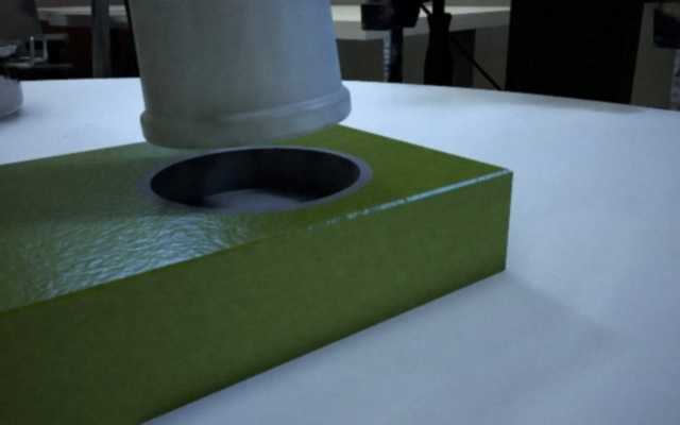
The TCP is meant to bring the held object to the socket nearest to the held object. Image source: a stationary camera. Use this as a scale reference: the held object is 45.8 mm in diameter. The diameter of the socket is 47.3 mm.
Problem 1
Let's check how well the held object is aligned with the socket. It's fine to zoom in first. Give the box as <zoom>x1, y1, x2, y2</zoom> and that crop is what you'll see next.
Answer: <zoom>80, 0, 490, 410</zoom>
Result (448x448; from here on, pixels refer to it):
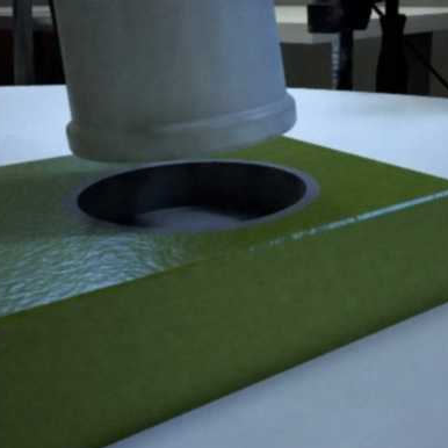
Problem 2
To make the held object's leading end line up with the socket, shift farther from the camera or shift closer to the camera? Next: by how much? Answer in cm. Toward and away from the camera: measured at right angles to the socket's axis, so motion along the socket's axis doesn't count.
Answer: closer, 0.04 cm
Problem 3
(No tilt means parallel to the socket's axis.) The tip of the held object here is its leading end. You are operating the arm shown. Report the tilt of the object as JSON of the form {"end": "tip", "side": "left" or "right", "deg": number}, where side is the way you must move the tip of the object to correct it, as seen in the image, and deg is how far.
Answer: {"end": "tip", "side": "left", "deg": 4}
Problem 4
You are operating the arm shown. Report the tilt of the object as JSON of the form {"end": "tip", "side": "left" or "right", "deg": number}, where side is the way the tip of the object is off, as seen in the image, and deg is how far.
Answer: {"end": "tip", "side": "right", "deg": 4}
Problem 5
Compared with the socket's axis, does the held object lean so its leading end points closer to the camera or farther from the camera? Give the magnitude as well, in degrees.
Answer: closer, 1 degree
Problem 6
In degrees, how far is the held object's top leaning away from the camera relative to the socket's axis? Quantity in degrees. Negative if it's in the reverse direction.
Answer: 1
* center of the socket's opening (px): (194, 189)
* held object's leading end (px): (185, 135)
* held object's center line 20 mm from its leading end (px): (170, 34)
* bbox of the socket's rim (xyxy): [77, 161, 306, 228]
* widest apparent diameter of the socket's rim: 230 px
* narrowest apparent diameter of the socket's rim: 65 px
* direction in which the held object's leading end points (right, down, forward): [0.10, 0.93, 0.34]
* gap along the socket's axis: 1.14 cm
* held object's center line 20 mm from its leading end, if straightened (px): (178, 33)
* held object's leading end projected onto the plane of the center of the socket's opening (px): (189, 189)
